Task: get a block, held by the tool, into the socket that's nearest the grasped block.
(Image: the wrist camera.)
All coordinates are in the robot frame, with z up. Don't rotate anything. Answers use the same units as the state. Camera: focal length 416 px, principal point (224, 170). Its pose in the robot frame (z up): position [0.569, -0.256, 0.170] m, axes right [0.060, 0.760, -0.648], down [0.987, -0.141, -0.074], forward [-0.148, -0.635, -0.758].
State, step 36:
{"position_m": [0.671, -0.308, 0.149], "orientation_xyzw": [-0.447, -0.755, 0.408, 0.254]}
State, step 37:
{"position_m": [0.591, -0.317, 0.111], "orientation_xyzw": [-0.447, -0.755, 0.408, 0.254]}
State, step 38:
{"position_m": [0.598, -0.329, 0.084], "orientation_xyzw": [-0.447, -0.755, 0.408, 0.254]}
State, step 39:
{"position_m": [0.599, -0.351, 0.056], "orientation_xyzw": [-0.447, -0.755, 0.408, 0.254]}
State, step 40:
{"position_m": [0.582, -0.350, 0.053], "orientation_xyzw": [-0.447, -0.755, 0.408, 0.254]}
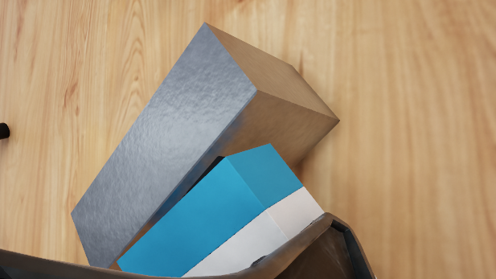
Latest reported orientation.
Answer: [-0.447, -0.755, 0.408, 0.254]
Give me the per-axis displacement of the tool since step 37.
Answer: [-0.009, -0.033, -0.058]
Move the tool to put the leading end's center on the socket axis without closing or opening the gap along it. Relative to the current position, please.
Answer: [0.010, -0.015, -0.025]
